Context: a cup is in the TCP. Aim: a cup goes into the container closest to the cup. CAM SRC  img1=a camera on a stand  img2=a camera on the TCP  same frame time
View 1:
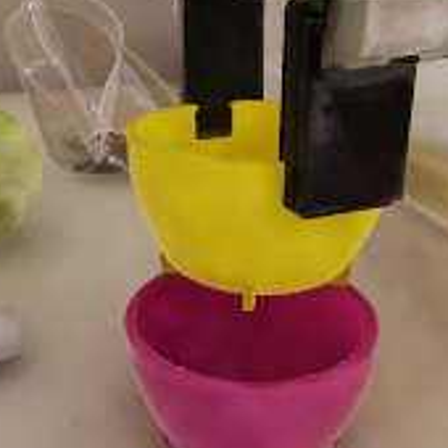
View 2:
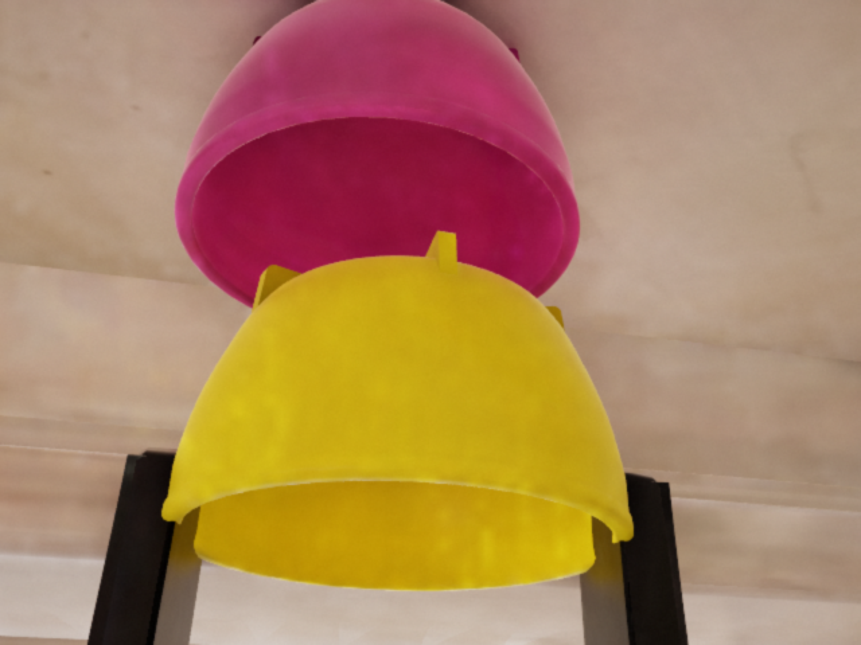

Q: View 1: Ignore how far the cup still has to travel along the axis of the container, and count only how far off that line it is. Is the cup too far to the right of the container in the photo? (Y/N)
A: Y
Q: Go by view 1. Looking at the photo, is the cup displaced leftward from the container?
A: No
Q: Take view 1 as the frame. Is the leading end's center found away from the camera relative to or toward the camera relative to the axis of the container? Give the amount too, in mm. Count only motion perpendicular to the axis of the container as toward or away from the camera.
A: Away, 5.6 mm
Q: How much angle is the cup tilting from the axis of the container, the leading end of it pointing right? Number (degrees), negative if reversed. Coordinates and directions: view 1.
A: -1
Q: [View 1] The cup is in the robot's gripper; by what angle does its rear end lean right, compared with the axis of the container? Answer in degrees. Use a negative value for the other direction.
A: 1
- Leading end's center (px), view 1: (253, 264)
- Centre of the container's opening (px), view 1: (248, 308)
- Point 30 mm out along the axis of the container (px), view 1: (248, 189)
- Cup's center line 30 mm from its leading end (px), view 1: (258, 143)
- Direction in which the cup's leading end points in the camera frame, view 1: [0.01, 0.94, 0.34]
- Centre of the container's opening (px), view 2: (378, 246)
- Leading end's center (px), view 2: (406, 311)
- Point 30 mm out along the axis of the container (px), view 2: (370, 436)
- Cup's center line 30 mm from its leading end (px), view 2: (399, 513)
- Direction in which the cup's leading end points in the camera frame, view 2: [0.02, -0.88, 0.47]
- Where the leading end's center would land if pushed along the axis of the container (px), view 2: (408, 261)
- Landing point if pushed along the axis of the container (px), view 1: (253, 297)
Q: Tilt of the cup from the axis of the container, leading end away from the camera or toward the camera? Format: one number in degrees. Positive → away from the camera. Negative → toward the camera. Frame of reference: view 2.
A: -1
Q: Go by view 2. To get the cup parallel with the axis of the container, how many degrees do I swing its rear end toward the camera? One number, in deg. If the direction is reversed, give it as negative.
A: 1
